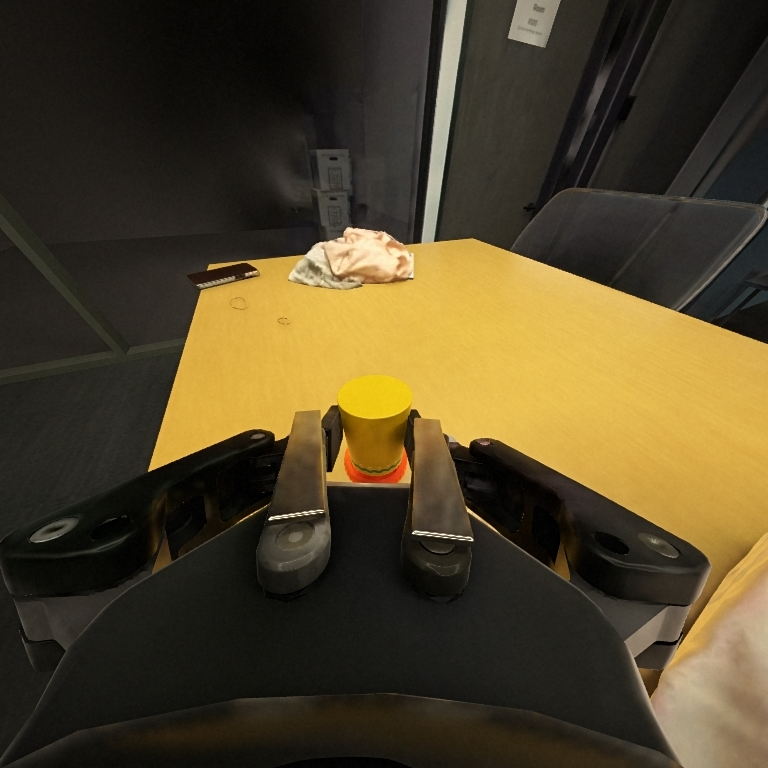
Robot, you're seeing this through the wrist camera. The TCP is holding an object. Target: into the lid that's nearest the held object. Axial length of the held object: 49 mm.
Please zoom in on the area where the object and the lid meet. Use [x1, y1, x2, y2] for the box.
[290, 390, 500, 600]
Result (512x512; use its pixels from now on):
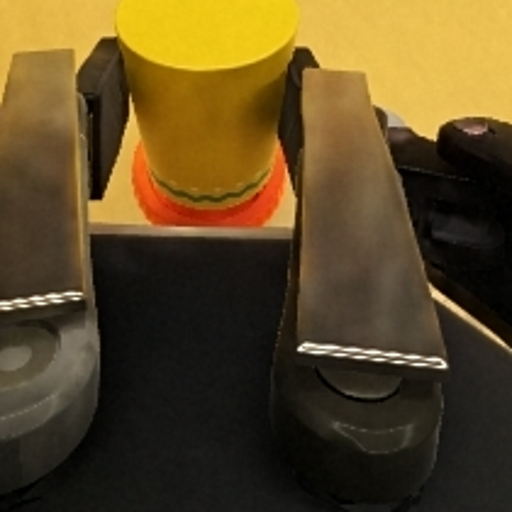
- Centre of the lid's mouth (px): (209, 158)
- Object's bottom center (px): (210, 156)
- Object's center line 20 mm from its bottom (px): (209, 102)
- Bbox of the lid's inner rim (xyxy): [148, 107, 270, 219]
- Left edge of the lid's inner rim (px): (147, 160)
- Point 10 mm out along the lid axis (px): (209, 141)
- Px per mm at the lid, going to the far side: 2.8
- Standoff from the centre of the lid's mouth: 24.0 mm
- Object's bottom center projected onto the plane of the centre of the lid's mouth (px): (211, 198)
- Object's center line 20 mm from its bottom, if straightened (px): (210, 114)
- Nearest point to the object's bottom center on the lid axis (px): (208, 115)

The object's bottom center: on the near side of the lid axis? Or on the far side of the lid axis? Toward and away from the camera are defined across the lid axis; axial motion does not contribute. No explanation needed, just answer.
Near side

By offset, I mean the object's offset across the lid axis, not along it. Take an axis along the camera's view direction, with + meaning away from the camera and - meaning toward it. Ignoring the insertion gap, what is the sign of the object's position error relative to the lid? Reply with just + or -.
-

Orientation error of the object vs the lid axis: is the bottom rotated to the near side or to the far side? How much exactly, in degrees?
11° to the near side

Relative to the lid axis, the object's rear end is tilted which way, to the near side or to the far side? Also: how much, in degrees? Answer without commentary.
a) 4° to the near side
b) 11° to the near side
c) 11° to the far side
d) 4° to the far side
c
